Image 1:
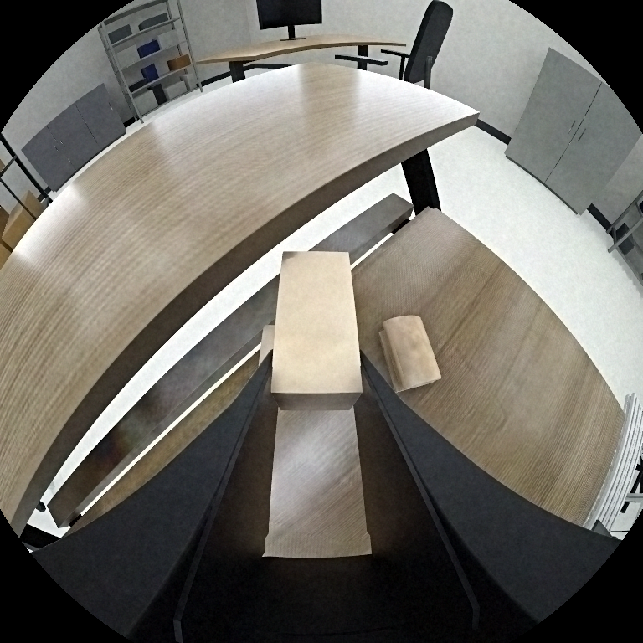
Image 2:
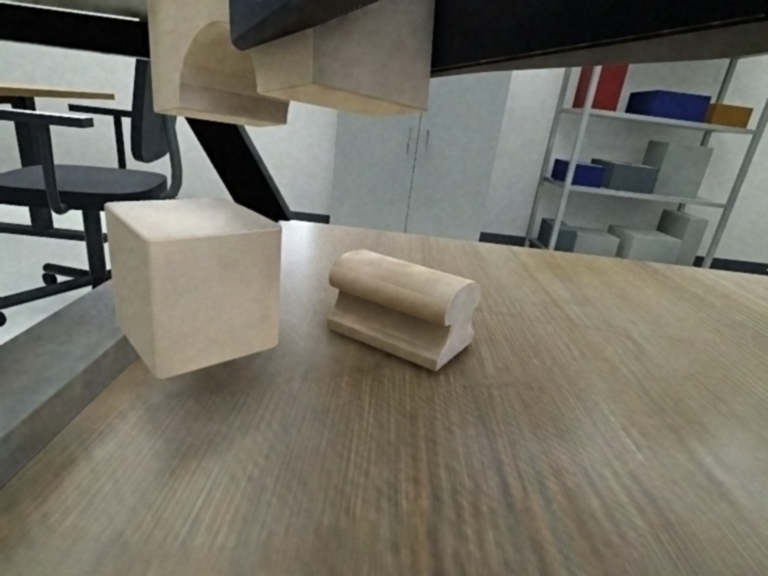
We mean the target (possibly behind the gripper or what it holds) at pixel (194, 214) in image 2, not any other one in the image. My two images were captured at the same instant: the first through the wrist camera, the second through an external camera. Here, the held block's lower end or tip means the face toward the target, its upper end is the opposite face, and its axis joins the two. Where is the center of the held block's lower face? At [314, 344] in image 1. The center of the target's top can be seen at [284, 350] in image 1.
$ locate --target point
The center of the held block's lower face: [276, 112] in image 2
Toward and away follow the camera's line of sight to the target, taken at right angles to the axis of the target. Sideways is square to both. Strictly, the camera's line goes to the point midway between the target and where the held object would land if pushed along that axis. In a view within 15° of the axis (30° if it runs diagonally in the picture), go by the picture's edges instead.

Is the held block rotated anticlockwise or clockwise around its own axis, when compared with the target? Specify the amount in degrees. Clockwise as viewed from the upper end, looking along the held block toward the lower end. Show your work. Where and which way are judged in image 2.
Across its lower end, its midline runs from [214, 101] to [327, 121]
Matched to the target, that would run from [212, 102] to [329, 121]
So it's rolled about 3° anticlockwise
Answer: 3 degrees anticlockwise

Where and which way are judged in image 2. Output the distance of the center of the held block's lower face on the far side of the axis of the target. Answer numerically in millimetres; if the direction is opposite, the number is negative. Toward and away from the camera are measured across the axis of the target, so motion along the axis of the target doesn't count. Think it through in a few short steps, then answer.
Image 2: lower end at [276, 112], target at [194, 214]
Image 1: lower end at [314, 344], target at [284, 350]
Let g be the gap along the axis, d the offset away from image 2's camera, and s the offset to the right in image 2
s ≈ 17.2 mm
In image 2 it looks 22.6 mm out along the axis: 0.97 g + 0.24 d - 0.02 s = 22.6
In image 1 it looks 13.5 mm across the axis (right is positive): 0.86 d + 0.52 s = 13.5
Solving: g = 22.3 mm, d = 5.3 mm
Answer: 5.3

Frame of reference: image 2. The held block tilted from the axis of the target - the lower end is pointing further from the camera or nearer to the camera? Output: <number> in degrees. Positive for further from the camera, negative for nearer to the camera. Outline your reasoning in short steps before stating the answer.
Lower end at [276, 112]
10 mm back along its center line: [276, 63]
If it were straight, that would be at [278, 62]
The difference has a component of 0.8 px further from the camera
At about 0.47 px/mm, that's 0.8 / 0.47 = 1.7 mm
Its upper end leans asin(1.7 / 10) = 10° that way, so its lower end points nearer to the camera
Answer: -10

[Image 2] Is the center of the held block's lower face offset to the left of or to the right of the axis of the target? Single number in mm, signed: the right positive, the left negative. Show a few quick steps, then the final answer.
Lower end at [276, 112], target at [194, 214]
Gap along the axis ≈ 22.3 mm
Pushed straight on, it lands at [274, 212]
Its miss has a component of 79.9 px to the right
Scale that way ≈ 4.64 px/mm
Offset = 79.9 / 4.64 = 17.2 mm
Answer: 17.2

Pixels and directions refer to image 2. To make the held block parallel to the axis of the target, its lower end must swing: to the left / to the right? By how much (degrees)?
1 degree left

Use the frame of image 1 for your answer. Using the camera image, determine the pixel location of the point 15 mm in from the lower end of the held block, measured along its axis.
[315, 328]

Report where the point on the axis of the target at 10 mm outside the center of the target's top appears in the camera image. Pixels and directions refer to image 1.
[281, 345]

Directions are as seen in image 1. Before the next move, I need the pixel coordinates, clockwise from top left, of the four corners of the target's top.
[262, 323], [311, 325], [308, 379], [256, 376]

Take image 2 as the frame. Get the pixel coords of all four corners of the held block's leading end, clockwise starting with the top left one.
[153, 112], [311, 84], [428, 112], [258, 127]

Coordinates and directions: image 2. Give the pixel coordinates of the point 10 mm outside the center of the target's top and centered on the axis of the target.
[192, 166]

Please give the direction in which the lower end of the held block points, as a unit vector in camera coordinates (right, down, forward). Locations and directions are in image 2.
[-0.05, 0.97, 0.22]

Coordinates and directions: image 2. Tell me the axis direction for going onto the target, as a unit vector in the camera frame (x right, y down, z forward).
[-0.12, 0.93, 0.36]

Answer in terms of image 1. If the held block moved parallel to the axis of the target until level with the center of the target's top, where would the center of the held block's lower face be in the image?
[316, 356]

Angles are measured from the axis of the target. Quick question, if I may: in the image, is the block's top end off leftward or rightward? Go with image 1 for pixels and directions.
It is off 6° rightward.

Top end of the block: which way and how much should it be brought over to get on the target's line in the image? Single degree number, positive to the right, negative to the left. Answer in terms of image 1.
-6°
